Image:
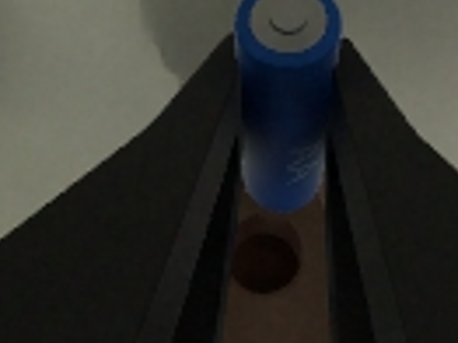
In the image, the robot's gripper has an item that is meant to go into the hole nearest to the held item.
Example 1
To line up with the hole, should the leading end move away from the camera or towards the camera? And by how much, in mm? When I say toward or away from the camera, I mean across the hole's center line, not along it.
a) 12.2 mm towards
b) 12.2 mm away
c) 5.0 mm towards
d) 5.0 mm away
c
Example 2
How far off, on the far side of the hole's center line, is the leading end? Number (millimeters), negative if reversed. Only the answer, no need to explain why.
+5.0
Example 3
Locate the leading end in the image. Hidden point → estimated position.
x=282, y=173
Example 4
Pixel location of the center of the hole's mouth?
x=264, y=251
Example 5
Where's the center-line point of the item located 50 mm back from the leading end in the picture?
x=288, y=15
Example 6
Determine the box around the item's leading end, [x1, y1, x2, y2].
[243, 135, 322, 214]
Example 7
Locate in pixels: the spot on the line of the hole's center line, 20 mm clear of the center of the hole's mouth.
x=264, y=213
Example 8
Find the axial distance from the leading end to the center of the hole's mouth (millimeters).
25.6 mm
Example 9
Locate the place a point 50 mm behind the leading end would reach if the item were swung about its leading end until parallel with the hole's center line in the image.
x=291, y=13
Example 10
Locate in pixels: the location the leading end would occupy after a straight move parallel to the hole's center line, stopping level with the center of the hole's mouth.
x=279, y=225
